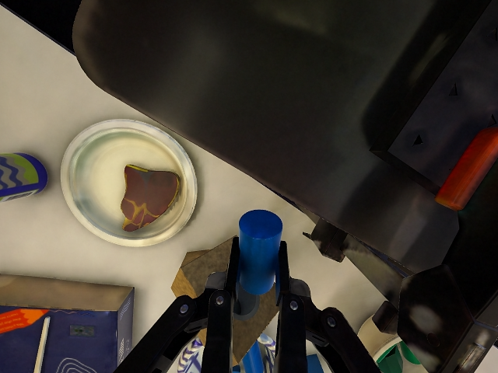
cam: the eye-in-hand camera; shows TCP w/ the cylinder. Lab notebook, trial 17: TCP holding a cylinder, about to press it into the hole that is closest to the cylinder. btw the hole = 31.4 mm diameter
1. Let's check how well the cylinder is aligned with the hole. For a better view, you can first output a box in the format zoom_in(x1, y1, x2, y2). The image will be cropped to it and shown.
zoom_in(170, 170, 330, 330)
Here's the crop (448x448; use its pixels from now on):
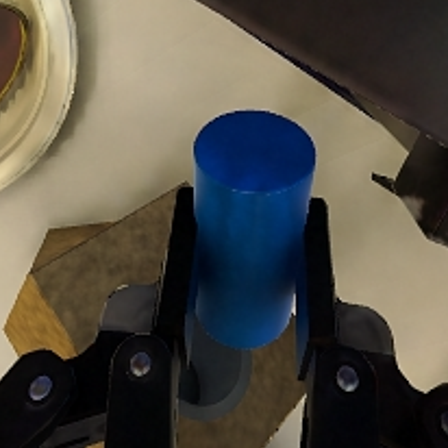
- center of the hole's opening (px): [198, 350]
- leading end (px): [243, 300]
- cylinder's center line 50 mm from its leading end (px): [251, 177]
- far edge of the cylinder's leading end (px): [272, 268]
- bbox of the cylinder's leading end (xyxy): [193, 258, 291, 350]
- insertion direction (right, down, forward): [-0.41, 0.70, 0.58]
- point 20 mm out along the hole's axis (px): [224, 325]
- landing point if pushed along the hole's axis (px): [199, 343]
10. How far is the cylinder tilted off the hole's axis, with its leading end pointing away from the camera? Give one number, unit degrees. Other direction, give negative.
11
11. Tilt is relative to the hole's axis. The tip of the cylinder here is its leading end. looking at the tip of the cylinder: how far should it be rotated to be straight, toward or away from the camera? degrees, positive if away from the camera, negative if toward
-11°
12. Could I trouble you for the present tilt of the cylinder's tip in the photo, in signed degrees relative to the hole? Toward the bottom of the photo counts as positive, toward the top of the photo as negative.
+22°
